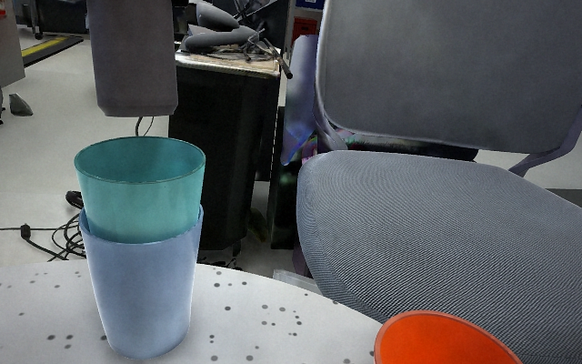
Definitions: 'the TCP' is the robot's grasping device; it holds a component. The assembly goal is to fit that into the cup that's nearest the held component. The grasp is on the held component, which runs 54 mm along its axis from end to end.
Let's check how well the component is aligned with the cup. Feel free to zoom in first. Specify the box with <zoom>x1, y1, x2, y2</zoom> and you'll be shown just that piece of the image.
<zoom>20, 0, 280, 260</zoom>
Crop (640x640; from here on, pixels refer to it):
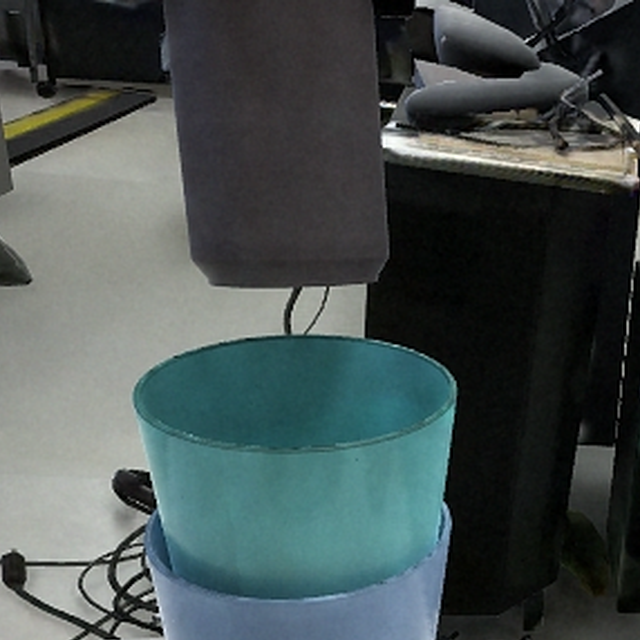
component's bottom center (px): x=295, y=282
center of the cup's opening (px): x=303, y=386
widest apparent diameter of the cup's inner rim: 308 px
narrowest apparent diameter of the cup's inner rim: 114 px
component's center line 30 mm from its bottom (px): x=277, y=71
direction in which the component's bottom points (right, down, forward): [0.00, 0.97, 0.23]
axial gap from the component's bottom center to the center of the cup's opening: 17.2 mm
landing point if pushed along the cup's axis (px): x=300, y=387
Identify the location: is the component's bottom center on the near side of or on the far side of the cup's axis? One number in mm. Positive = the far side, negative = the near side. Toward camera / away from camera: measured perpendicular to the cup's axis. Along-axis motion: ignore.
-0.4
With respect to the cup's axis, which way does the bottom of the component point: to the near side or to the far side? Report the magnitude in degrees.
near side, 14°
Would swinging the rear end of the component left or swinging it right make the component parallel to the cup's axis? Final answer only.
right
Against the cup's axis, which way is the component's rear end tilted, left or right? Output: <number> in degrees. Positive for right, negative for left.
-2
